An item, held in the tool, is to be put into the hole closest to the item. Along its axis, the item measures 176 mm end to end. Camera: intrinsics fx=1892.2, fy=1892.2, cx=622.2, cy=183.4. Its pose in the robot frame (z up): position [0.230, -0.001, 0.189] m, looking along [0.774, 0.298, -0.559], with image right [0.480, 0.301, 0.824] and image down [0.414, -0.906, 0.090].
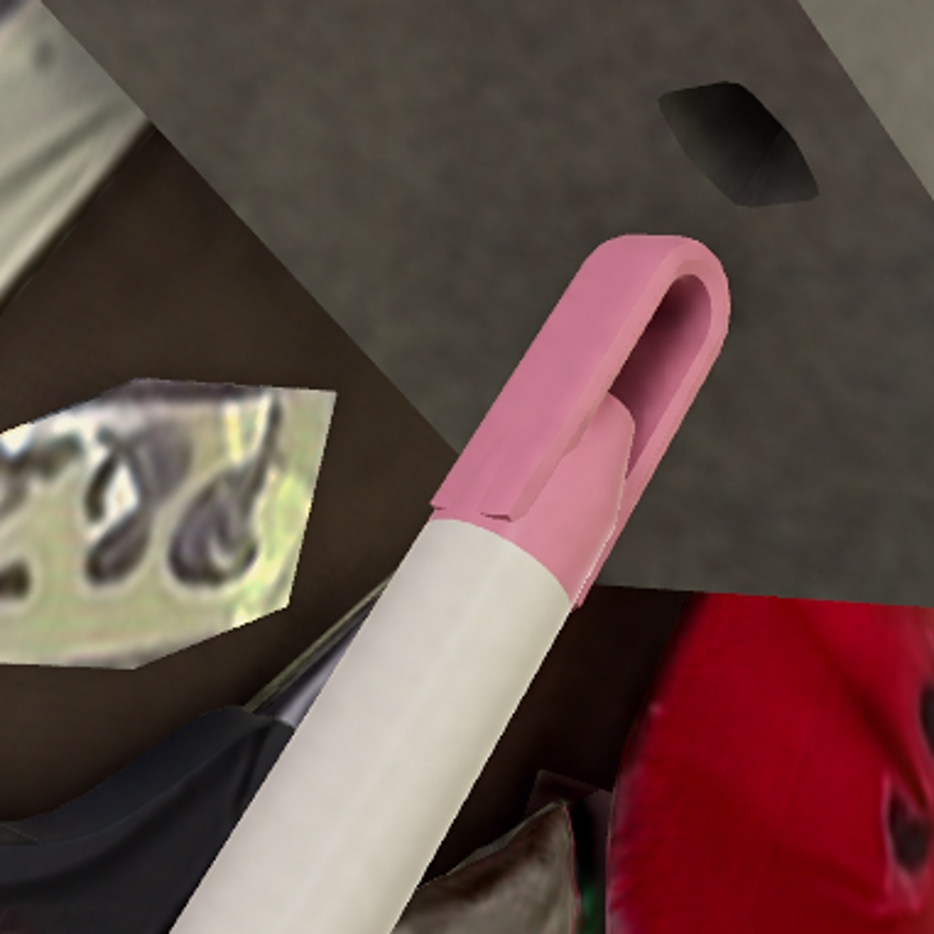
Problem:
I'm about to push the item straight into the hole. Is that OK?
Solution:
No. Shift the item 2 mm away from the camera. Then push it straight in.
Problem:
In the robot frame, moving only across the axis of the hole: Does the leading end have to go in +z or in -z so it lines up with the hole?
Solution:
-z
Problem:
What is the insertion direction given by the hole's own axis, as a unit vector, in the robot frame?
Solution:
[0.35, 0.94, 0.00]
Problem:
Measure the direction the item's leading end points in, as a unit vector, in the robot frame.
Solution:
[0.34, 0.94, 0.00]
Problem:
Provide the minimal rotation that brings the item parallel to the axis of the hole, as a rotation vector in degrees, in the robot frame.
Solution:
[0, 0, 0]
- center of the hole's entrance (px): (738, 146)
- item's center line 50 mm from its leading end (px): (379, 766)
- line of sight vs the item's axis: 58°
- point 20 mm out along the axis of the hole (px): (640, 310)
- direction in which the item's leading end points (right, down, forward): [0.45, -0.71, 0.54]
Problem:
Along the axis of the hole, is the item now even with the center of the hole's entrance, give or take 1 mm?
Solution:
no
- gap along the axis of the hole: 14 mm
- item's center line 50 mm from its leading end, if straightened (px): (378, 764)
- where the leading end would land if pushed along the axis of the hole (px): (752, 139)
